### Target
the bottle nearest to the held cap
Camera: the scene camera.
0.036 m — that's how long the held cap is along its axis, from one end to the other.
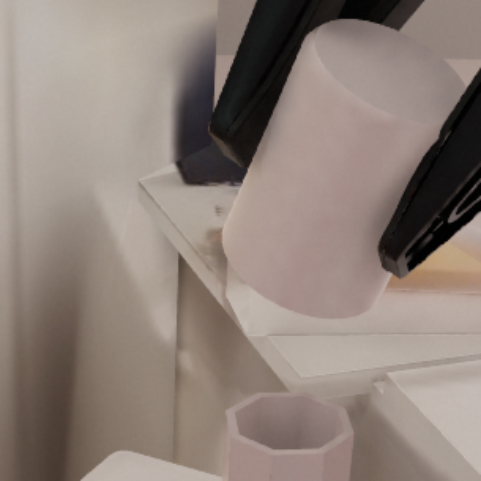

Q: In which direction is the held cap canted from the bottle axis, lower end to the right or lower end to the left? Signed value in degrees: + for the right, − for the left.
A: -16
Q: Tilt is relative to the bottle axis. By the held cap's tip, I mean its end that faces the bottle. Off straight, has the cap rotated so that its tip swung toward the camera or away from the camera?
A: Away from the camera
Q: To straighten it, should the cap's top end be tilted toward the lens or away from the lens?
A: Away from the lens, 16 degrees.
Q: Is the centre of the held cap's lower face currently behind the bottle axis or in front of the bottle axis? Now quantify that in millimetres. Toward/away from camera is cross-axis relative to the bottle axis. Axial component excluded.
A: 5 mm behind
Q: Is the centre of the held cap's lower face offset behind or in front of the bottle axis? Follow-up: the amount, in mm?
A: 5 mm behind
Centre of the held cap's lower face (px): (304,258)
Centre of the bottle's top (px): (290,422)
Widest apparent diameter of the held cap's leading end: 172 px
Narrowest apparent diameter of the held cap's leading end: 101 px
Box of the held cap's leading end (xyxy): [222, 202, 382, 318]
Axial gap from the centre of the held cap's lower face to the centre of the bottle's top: 27 mm
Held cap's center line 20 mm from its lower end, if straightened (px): (314,134)
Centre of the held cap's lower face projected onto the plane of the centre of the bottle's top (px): (293,407)
